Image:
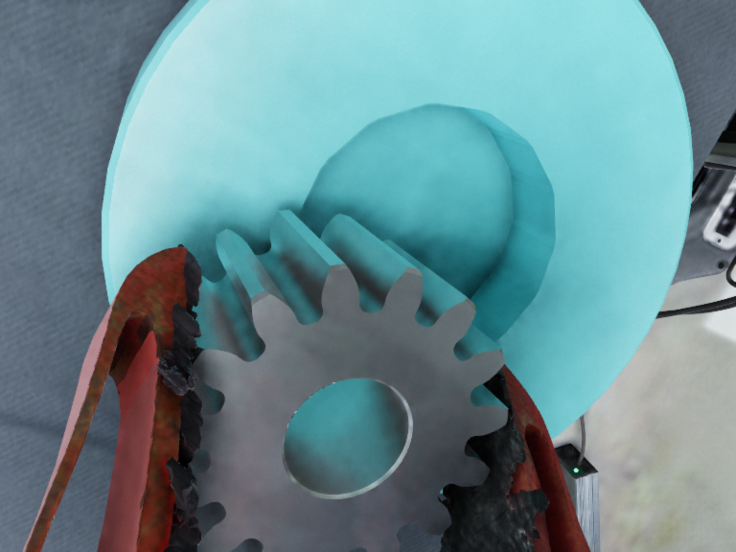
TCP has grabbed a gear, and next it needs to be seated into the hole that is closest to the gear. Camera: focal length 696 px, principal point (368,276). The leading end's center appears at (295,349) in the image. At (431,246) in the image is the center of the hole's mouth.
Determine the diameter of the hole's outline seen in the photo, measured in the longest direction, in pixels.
281 px

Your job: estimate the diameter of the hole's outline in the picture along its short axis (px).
247 px

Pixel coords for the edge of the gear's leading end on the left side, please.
(144,372)

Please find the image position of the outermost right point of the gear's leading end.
(427,328)

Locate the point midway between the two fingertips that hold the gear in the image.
(330,332)

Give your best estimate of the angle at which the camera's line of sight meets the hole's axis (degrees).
28.1°

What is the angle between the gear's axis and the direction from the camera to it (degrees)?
28.6°

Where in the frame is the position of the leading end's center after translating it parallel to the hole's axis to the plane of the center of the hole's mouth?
(287,331)

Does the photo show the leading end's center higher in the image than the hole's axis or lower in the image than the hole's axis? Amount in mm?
lower, 11.7 mm

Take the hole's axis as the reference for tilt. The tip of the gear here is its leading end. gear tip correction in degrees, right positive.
3.6

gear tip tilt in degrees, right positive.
-3.6

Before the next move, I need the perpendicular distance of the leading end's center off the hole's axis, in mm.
26.2 mm
